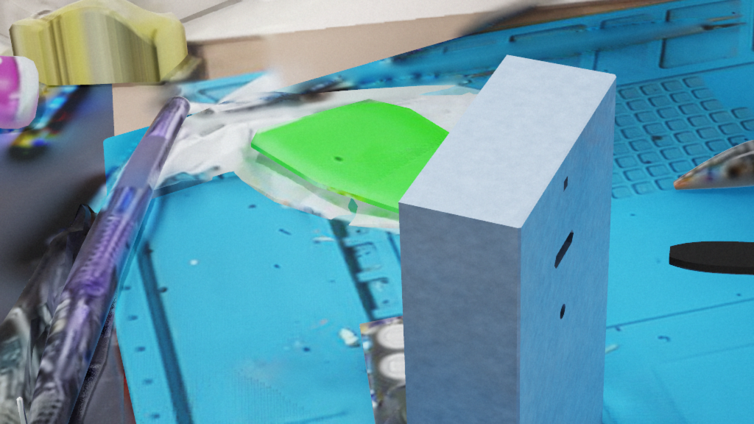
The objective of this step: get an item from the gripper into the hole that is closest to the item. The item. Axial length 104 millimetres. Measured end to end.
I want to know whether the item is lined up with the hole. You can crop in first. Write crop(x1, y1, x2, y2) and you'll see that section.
crop(454, 124, 754, 424)
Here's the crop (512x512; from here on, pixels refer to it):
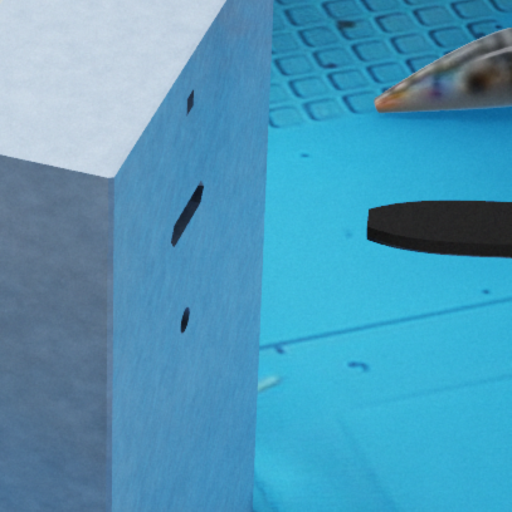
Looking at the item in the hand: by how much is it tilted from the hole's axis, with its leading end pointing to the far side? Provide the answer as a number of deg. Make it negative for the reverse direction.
-8
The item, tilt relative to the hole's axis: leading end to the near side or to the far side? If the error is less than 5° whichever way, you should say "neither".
near side
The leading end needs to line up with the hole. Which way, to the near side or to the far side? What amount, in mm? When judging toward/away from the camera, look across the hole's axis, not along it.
near side, 1.2 mm
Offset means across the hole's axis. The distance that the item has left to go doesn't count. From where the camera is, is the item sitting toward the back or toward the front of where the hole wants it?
back
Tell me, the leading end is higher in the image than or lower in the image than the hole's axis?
higher
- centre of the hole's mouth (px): (187, 213)
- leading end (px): (367, 224)
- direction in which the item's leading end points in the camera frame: [-0.98, -0.04, 0.22]
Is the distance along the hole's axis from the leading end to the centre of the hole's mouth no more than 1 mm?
no
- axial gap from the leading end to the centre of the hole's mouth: 24.0 mm
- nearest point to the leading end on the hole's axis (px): (360, 251)
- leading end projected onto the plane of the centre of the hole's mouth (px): (195, 187)
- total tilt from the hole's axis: 13°
